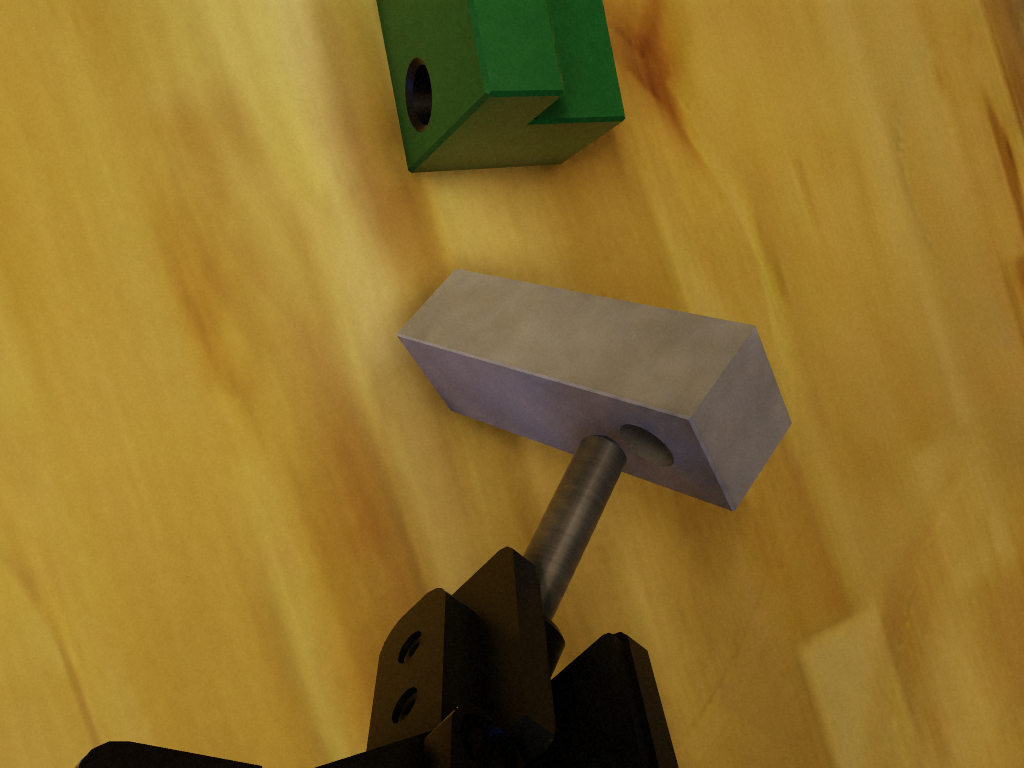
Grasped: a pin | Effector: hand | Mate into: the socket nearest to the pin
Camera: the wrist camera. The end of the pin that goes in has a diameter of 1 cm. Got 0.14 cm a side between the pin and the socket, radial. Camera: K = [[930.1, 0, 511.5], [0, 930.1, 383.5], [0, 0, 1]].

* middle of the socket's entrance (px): (646, 445)
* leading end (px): (606, 445)
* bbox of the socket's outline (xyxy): [619, 424, 673, 466]
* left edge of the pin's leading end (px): (584, 433)
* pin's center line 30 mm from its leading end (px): (544, 571)
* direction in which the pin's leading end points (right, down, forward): [0.43, -0.74, 0.51]
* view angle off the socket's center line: 66.5°
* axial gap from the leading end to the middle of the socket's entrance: 4.9 mm
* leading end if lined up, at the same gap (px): (633, 464)
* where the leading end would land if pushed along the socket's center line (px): (619, 427)
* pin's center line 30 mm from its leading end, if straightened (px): (518, 563)
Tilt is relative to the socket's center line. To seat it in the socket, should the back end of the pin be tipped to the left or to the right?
left
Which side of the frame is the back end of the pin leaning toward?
Right
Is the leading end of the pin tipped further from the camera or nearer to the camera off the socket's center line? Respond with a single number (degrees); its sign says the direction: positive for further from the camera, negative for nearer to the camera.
8.2
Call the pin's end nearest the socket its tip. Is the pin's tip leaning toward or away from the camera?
It's leaning away from the camera.
